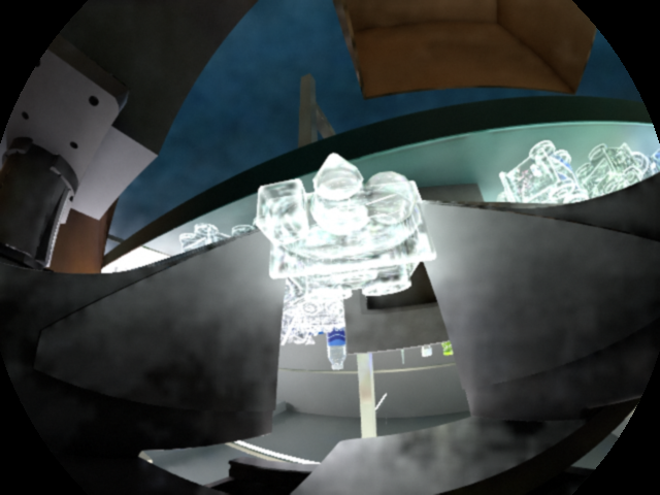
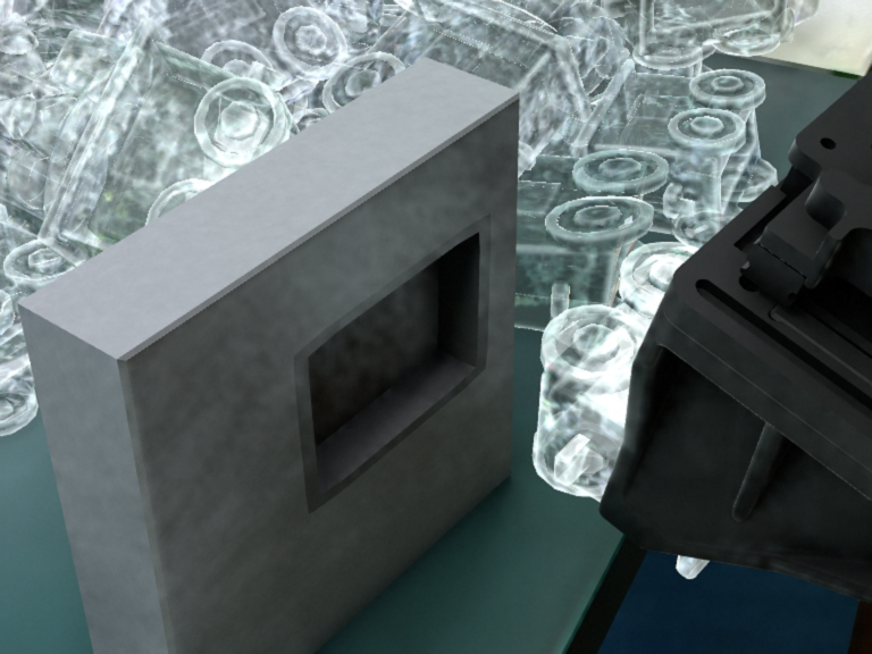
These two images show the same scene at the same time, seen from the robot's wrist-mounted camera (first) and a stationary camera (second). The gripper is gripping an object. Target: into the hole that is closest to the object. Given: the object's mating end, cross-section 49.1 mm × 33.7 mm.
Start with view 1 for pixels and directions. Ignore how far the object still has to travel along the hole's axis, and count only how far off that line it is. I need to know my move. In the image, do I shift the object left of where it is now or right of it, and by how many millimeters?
Right of it, 30 mm

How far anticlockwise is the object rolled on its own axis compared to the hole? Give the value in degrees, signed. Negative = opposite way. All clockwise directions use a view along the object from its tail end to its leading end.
2

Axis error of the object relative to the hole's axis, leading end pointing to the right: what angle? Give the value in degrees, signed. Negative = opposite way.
0

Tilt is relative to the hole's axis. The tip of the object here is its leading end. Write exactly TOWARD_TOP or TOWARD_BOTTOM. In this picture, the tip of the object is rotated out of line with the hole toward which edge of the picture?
TOWARD_BOTTOM

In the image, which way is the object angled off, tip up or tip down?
Tip down
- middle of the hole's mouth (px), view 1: (407, 275)
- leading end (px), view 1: (354, 267)
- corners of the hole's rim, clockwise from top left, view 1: (361, 251), (441, 241), (452, 299), (367, 311)
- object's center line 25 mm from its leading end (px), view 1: (350, 248)
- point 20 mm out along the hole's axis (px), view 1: (412, 267)
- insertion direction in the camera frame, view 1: [0.17, 0.32, 0.93]
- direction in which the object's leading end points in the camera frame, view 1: [0.17, 0.39, 0.90]
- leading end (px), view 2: (583, 344)
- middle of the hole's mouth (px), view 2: (400, 361)
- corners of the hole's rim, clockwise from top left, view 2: (307, 353), (479, 227), (479, 367), (318, 499)
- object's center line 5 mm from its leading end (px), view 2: (603, 354)
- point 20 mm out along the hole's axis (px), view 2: (479, 400)
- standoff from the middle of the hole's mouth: 24 mm
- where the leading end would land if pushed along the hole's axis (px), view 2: (490, 301)
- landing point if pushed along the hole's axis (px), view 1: (357, 277)
